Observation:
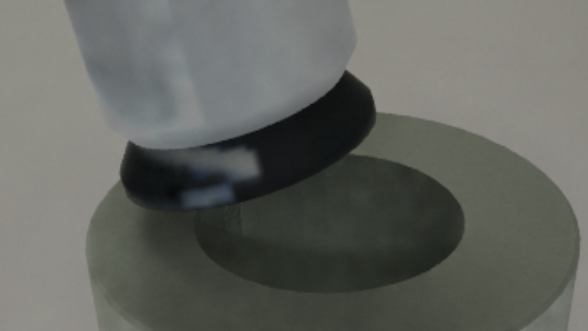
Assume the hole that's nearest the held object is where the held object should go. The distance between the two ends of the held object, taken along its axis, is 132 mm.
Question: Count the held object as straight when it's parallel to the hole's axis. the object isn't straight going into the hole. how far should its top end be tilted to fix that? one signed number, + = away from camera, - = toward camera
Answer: -6°

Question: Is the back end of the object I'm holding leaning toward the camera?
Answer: No.

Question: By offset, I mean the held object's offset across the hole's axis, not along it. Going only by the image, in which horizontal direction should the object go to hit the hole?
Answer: Rightward

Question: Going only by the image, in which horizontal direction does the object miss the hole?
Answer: Leftward

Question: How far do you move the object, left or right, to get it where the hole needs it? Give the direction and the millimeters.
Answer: 13 mm right

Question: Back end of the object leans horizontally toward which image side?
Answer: Left

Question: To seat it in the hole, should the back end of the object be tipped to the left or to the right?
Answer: right

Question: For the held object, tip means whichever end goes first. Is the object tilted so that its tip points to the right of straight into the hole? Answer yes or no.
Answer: yes

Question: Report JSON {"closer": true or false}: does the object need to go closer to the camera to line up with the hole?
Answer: {"closer": true}

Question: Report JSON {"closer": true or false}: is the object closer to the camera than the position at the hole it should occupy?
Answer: {"closer": false}

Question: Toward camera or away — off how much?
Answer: 4 mm away from the camera.
